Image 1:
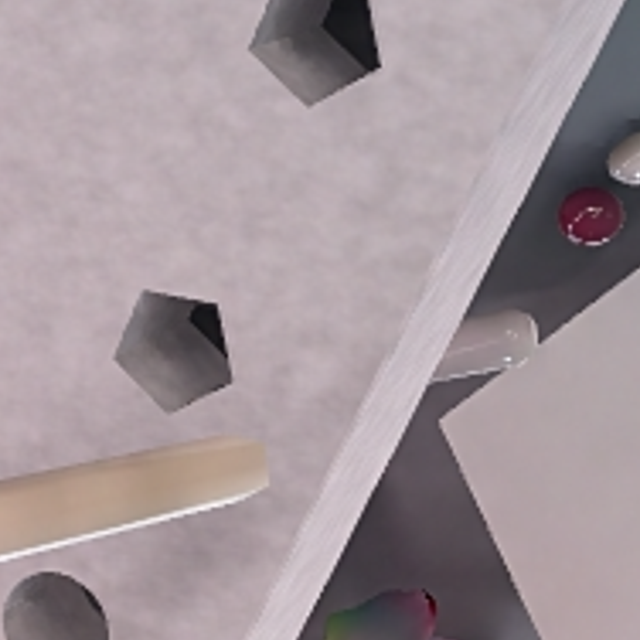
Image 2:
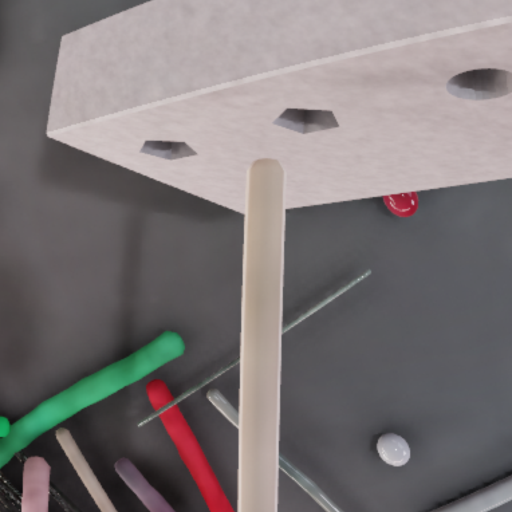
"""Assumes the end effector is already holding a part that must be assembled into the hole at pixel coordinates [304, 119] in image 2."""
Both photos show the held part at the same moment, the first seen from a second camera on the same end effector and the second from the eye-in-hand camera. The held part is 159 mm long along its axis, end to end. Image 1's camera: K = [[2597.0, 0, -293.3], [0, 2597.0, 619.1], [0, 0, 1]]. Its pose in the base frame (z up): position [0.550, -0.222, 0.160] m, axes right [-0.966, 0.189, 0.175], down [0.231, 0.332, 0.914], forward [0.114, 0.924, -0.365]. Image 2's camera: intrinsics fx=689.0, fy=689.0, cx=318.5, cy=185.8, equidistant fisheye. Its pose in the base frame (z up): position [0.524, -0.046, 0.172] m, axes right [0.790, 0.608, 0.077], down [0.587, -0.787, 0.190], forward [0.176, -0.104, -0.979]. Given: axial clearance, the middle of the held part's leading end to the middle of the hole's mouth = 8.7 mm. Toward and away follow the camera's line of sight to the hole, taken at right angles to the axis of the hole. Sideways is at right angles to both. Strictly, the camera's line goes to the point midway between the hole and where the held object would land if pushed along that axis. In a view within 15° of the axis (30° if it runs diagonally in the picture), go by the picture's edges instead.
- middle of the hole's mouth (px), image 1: (179, 353)

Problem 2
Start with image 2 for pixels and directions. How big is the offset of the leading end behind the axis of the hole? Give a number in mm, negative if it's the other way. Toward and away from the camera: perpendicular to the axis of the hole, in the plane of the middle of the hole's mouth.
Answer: -9.3

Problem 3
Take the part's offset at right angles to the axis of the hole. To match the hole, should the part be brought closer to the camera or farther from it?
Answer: Farther
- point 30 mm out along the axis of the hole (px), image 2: (301, 349)
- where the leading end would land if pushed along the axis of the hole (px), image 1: (299, 435)
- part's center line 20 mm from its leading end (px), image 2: (260, 331)

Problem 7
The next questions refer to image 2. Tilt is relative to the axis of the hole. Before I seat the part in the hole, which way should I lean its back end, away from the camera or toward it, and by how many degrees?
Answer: Toward the camera, by 9 degrees.

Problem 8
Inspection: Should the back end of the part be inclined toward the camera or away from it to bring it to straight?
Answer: The back end should be inclined 9° toward the camera.
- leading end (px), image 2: (266, 157)
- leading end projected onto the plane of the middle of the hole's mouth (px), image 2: (268, 89)

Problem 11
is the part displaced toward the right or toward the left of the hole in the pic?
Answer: toward the left

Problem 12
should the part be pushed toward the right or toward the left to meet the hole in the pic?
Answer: toward the right
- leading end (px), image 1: (252, 466)
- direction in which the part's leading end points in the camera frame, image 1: [0.61, -0.15, 0.78]
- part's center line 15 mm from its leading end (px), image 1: (145, 491)
